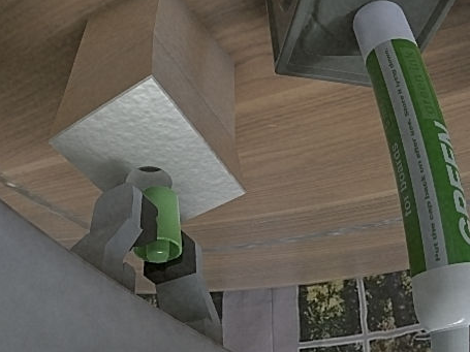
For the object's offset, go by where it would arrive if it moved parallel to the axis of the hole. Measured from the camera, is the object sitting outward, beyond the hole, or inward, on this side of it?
Outward

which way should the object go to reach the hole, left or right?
left

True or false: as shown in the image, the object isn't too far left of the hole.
True

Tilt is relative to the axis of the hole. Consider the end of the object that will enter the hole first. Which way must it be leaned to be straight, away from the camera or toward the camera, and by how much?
Away from the camera, 4°
